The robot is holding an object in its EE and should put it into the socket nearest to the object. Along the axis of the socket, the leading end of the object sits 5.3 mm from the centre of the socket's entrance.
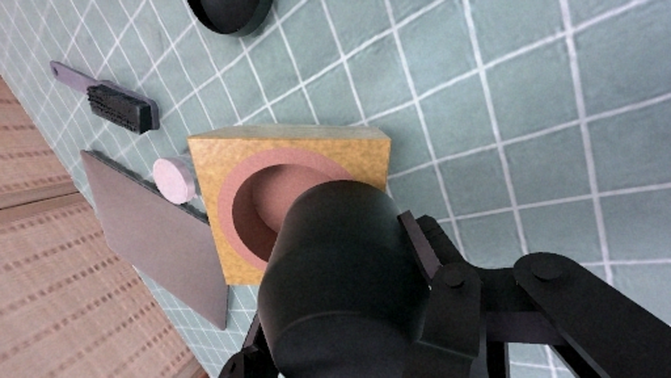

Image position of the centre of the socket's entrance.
(293, 223)
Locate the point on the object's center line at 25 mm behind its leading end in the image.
(343, 267)
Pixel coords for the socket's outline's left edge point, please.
(231, 213)
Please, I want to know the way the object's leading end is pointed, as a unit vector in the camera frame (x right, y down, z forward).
[0.04, -0.39, 0.92]
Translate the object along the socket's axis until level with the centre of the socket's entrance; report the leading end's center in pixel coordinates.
(343, 232)
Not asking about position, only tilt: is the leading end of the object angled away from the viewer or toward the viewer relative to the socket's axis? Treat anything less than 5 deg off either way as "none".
none
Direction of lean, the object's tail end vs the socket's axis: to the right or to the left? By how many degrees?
left, 1 deg
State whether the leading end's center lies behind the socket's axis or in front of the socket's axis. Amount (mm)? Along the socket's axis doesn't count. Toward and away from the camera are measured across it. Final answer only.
behind, 1.0 mm
